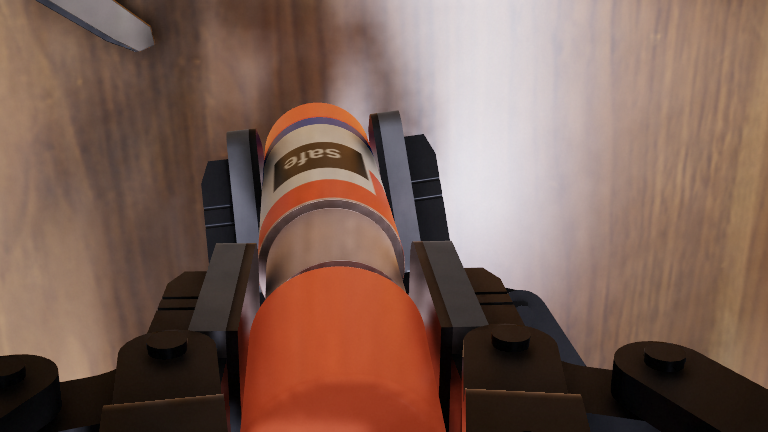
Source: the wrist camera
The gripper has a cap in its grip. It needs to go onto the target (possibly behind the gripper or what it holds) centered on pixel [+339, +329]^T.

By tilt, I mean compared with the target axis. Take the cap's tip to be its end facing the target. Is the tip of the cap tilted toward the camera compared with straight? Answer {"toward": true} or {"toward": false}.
{"toward": true}
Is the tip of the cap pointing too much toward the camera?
Yes
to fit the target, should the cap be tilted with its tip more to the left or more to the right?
left
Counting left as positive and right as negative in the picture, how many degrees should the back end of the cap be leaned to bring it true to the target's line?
-2°
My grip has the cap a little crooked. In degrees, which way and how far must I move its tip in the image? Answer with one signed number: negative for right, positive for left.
2°
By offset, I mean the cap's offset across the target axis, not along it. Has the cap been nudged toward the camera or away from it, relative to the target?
Toward it
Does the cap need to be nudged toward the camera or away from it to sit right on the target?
Away from it
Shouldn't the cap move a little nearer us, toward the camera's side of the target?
No
